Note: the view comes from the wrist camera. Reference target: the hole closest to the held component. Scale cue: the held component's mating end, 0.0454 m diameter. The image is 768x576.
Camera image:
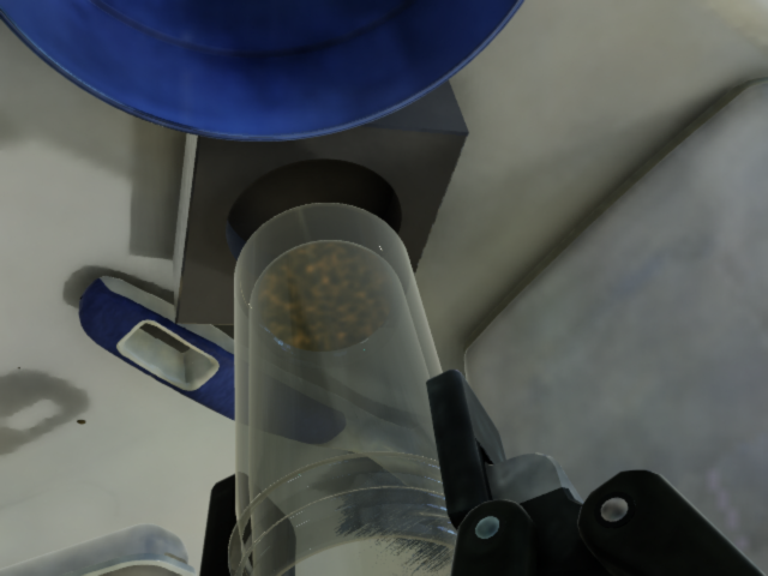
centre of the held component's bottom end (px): (322, 275)
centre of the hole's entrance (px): (315, 227)
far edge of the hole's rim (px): (325, 285)
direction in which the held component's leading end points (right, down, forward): [-0.14, -0.57, 0.81]
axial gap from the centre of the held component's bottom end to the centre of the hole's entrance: 15 mm
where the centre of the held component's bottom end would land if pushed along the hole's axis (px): (315, 234)
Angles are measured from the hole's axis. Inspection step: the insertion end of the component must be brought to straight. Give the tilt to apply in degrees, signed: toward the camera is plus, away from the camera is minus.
12.8°
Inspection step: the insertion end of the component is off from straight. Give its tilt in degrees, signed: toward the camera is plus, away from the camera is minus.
-12.8°
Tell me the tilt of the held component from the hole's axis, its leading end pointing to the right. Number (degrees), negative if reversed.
1.1
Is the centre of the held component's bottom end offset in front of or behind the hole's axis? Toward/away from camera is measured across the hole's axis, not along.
behind
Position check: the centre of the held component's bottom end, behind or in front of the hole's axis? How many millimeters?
behind, 3 mm
